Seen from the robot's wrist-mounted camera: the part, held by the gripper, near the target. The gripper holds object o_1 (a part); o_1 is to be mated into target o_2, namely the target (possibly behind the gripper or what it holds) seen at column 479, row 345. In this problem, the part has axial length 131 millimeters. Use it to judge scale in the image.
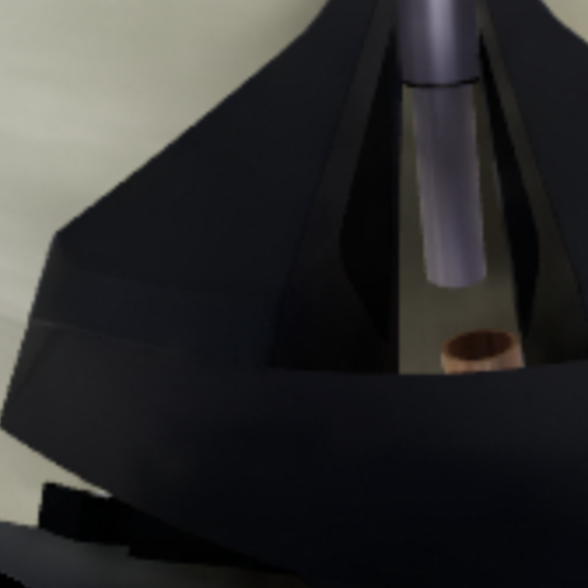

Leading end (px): (456, 275)
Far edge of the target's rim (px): (476, 331)
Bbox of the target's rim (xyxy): [445, 330, 512, 360]
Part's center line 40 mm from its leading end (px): (439, 64)
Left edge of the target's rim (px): (445, 349)
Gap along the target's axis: 0.0138 m
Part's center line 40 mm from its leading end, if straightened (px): (423, 63)
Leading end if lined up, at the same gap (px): (467, 280)
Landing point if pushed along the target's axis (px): (467, 338)
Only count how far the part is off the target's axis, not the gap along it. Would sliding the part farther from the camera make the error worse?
Yes
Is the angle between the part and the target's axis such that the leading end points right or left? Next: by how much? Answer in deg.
Left, 4°
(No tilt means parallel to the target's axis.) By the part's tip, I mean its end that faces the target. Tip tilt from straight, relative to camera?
4° away from the camera.
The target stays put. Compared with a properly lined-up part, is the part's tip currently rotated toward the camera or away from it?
The tip is rotated 4° away from the camera.
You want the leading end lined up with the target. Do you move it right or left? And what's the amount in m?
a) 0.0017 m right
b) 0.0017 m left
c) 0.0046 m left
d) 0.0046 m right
a
